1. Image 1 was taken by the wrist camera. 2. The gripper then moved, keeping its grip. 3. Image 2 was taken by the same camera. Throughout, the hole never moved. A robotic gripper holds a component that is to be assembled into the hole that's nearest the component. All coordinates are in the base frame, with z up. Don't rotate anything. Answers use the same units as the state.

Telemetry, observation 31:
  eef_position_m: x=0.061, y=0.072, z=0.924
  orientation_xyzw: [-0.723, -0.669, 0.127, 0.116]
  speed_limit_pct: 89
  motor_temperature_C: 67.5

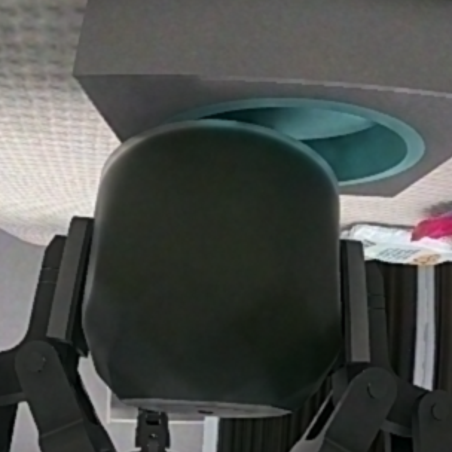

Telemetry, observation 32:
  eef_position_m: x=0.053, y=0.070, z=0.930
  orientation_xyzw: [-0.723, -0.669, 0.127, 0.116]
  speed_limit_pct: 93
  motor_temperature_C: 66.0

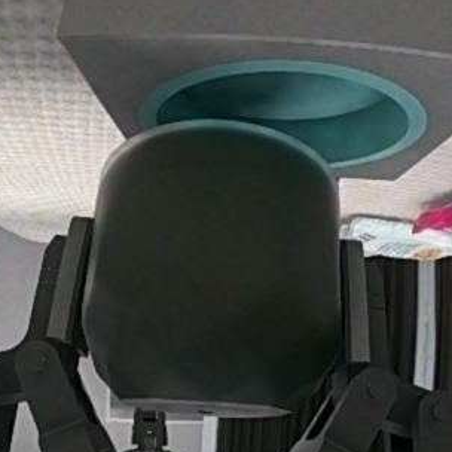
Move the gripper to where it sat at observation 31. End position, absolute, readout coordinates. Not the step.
x=0.061, y=0.072, z=0.924

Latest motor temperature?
66.0 C
